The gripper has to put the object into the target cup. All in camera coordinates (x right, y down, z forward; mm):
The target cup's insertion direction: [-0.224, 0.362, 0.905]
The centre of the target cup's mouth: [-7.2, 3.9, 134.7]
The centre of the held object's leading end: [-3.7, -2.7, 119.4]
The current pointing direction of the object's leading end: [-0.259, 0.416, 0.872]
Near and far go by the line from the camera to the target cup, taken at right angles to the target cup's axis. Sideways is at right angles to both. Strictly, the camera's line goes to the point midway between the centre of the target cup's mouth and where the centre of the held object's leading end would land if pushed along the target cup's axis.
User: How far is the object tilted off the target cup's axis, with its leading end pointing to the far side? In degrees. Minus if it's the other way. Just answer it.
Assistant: -4.1
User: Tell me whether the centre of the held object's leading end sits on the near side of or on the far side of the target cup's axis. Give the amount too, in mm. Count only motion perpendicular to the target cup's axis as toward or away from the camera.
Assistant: far side, 0.3 mm
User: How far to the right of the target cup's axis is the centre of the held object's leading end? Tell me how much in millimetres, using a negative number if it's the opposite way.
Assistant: -0.4
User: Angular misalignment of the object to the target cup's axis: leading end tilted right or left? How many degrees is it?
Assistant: left, 0.5°
